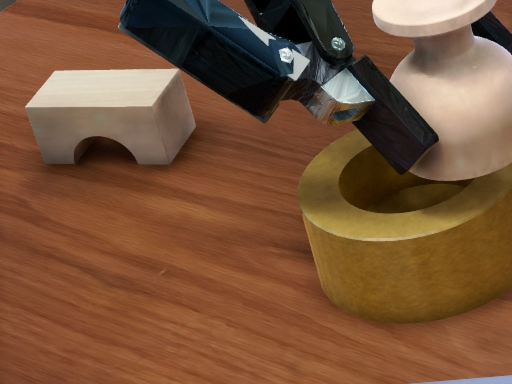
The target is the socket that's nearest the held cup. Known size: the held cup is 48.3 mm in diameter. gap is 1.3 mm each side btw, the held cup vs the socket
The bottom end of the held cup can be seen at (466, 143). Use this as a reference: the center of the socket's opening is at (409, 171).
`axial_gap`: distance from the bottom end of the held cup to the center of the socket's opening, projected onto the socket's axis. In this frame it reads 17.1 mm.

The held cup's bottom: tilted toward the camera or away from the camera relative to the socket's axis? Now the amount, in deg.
toward, 1 degree
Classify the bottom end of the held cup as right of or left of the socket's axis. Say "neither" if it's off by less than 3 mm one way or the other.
right
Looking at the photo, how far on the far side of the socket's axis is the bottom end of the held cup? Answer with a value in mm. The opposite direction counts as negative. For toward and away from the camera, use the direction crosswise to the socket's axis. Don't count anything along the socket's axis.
-17.8
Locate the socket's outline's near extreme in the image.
(416, 210)
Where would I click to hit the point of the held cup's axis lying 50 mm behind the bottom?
(437, 14)
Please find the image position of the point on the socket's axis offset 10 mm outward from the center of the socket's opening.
(403, 147)
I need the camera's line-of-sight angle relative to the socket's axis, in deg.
58 degrees
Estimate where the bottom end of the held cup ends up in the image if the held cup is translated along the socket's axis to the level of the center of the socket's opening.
(475, 185)
